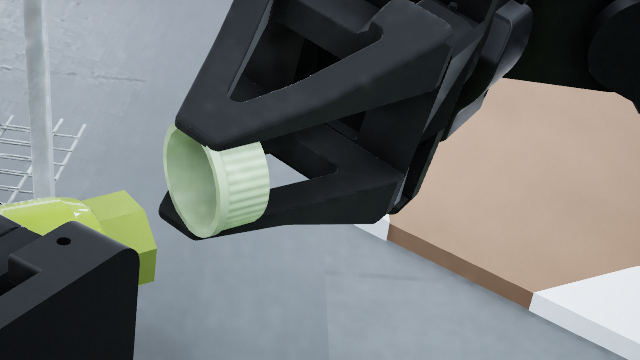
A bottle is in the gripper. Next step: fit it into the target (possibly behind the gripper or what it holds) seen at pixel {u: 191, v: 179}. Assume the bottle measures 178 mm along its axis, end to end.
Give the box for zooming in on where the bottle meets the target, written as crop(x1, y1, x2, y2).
crop(0, 30, 330, 360)
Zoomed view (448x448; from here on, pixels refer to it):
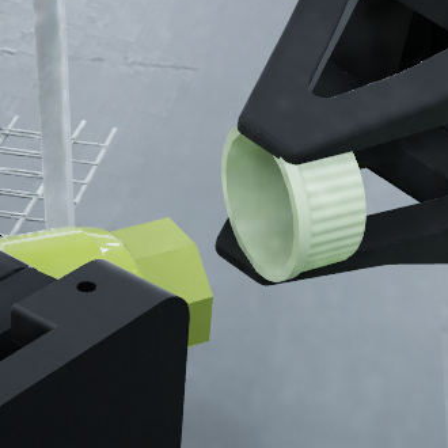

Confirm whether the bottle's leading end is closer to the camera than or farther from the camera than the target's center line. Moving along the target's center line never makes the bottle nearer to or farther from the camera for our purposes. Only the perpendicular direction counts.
farther

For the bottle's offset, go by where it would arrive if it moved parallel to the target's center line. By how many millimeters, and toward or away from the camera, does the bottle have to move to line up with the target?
5 mm toward the camera.

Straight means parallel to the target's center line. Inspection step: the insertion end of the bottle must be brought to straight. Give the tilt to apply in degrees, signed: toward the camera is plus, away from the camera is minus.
5°

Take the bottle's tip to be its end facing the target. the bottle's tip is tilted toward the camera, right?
no
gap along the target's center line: 19 mm
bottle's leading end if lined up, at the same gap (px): (172, 225)
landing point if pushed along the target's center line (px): (263, 260)
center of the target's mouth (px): (259, 203)
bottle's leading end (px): (178, 284)
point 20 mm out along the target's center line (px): (166, 227)
